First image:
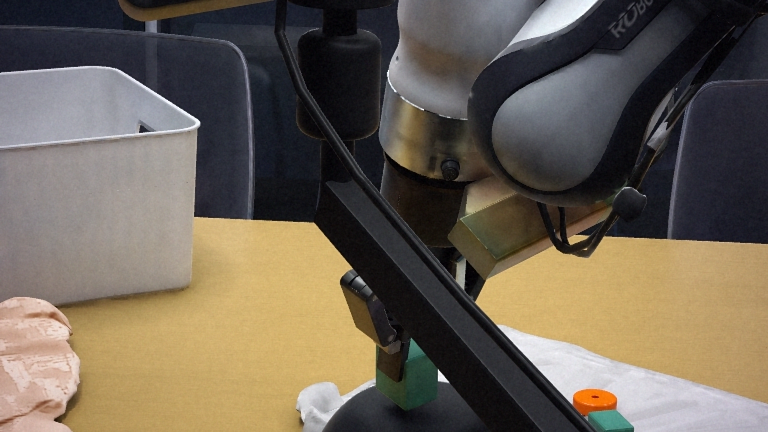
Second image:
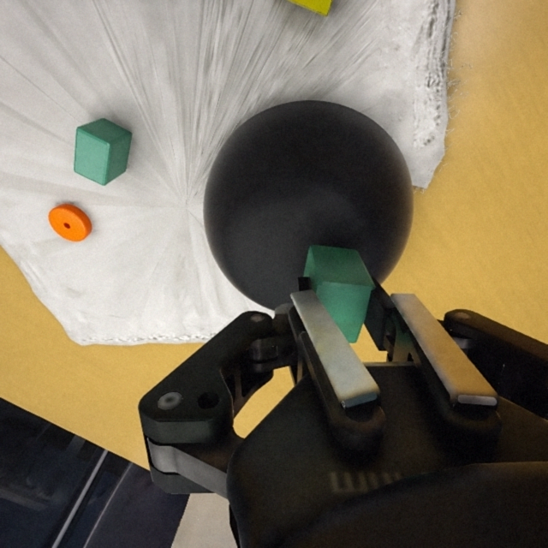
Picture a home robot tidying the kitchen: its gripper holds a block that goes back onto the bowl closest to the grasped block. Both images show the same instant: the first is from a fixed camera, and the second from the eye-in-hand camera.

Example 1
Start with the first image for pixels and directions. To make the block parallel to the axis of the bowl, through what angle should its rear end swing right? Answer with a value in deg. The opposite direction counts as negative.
1
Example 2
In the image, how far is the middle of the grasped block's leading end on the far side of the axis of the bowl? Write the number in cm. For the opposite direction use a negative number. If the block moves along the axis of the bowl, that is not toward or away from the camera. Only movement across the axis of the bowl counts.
-1.43
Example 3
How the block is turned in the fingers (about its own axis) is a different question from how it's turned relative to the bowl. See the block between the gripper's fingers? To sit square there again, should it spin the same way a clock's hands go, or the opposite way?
It should spin the opposite way to a clock's hands, by 8°.
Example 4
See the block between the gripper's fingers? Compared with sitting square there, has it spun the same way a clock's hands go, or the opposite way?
It has spun the same way as a clock's hands, by 8°.
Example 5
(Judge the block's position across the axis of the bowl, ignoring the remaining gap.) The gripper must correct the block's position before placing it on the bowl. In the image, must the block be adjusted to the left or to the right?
To the right
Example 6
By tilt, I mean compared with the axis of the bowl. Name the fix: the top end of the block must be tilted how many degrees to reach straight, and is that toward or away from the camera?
10 degrees away from the camera
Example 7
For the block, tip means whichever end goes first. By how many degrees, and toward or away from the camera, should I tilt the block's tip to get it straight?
10 degrees, toward the camera.
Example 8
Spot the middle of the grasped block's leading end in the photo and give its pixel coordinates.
(406, 394)
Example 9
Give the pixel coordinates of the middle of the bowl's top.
(422, 403)
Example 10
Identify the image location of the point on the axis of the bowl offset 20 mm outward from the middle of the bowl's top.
(423, 377)
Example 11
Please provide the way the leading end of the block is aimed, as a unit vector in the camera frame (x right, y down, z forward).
[-0.01, 0.89, 0.46]
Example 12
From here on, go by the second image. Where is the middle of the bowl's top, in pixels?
(298, 262)
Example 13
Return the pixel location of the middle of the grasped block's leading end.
(327, 273)
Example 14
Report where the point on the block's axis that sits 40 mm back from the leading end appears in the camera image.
(338, 313)
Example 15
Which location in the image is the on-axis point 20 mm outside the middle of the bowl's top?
(296, 280)
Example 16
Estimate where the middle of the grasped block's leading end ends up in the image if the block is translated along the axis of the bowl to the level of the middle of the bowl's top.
(327, 261)
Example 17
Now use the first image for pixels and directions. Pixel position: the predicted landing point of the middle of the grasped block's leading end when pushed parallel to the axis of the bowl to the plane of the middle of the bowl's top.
(405, 410)
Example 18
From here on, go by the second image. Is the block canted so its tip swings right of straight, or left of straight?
Left
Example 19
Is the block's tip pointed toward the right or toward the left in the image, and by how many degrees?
Toward the left, 8°
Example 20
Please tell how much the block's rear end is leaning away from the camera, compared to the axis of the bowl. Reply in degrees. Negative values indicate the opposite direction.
-7
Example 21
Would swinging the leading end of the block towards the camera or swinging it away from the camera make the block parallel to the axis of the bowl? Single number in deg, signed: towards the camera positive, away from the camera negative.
7
